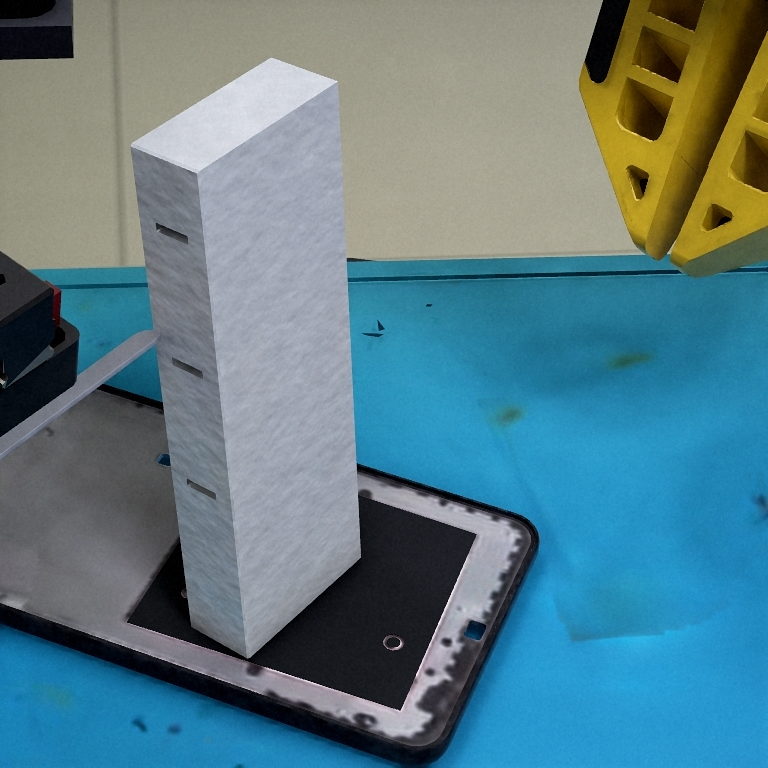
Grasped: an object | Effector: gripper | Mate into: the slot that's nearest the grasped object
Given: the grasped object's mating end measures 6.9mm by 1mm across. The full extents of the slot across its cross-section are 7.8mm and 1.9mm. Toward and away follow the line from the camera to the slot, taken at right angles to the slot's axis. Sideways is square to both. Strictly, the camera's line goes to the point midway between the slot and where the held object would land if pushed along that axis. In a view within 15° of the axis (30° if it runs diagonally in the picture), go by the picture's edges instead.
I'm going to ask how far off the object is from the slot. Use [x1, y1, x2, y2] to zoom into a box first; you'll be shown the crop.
[20, 210, 240, 430]
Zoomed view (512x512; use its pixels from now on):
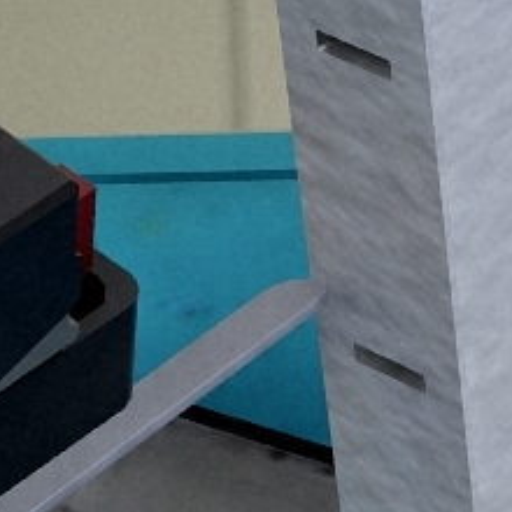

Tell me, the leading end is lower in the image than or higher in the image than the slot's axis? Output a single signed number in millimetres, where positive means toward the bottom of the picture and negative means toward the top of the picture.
-9.2

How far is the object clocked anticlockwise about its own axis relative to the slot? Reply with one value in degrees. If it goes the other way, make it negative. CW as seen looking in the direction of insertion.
17

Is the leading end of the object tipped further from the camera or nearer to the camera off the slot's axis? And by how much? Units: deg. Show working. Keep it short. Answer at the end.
If it were straight, the object would be seen about 57° from end-on
It's seen about 57° from end-on
Its rear end leans 57 - 57 = 0°
Answer: 0°

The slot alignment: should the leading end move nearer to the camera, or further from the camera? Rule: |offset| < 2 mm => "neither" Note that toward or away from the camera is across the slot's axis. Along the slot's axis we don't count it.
neither

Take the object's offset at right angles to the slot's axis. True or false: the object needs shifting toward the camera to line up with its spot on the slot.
True

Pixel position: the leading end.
(314, 283)

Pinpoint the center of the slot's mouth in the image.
(389, 368)

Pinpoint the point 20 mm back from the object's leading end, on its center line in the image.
(142, 409)

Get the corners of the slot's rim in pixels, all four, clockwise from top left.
(353, 341), (424, 375), (426, 394), (355, 360)

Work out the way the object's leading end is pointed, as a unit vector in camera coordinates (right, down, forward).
[0.61, -0.52, 0.61]

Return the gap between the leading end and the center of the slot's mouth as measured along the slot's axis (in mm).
0.4

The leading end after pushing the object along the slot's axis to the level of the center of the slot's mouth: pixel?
(318, 280)

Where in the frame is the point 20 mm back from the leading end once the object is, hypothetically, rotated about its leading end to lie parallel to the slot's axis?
(141, 406)
